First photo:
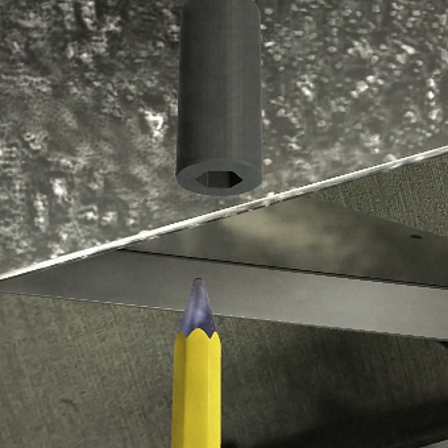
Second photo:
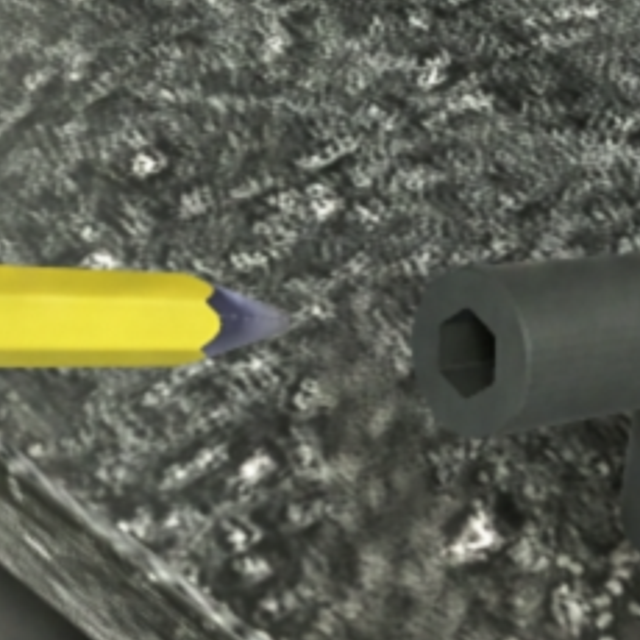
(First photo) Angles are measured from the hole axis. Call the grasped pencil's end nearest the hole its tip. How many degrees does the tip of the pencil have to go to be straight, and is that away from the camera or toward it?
7°, toward the camera
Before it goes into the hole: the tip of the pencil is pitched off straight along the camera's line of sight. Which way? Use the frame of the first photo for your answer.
Away from the lens
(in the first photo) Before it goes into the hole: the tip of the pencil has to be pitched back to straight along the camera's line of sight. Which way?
Toward the lens
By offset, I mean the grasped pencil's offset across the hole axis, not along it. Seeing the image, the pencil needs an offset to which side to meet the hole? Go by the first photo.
The right
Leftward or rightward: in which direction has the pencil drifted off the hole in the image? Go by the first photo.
Leftward
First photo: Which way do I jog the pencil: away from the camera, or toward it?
away
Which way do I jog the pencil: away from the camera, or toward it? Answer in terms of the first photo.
away
